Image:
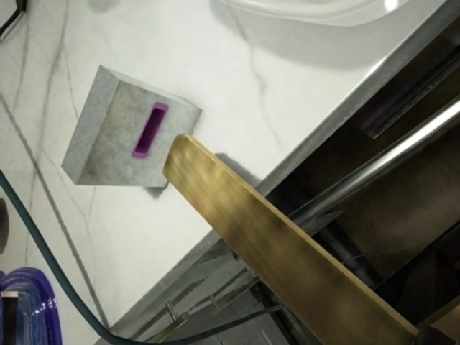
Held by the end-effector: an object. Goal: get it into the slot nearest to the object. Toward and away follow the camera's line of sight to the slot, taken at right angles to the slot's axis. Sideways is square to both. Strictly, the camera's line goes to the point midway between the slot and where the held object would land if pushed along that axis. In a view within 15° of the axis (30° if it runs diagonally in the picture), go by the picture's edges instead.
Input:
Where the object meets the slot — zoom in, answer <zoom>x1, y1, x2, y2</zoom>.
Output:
<zoom>120, 60, 320, 260</zoom>
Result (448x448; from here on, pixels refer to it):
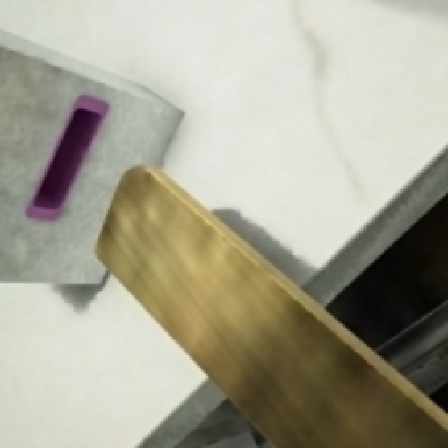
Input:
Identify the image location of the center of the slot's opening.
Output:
[67, 160]
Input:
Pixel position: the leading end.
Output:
[119, 203]
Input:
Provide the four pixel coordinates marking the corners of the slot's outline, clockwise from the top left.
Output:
[76, 106], [102, 114], [58, 209], [31, 206]
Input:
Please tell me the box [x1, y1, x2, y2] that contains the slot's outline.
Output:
[31, 106, 102, 209]
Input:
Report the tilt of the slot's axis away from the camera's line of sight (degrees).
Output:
44.0
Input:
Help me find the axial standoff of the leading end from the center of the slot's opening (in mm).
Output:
27.1
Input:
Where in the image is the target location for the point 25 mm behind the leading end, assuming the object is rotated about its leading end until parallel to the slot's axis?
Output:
[179, 253]
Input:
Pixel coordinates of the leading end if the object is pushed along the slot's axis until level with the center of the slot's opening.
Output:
[62, 156]
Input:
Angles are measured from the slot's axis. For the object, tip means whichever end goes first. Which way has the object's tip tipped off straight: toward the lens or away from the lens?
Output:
Away from the lens, by 14.5°.
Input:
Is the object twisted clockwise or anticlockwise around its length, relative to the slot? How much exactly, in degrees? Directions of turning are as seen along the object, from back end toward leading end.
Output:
1.7° anticlockwise
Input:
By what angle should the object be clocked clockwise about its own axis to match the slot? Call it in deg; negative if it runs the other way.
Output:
1.7
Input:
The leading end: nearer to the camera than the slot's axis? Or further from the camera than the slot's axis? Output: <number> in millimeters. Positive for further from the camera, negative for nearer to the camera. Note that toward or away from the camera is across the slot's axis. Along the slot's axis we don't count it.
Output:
-2.4
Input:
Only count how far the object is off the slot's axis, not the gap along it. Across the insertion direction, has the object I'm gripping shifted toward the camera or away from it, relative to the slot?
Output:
It has shifted toward the camera.
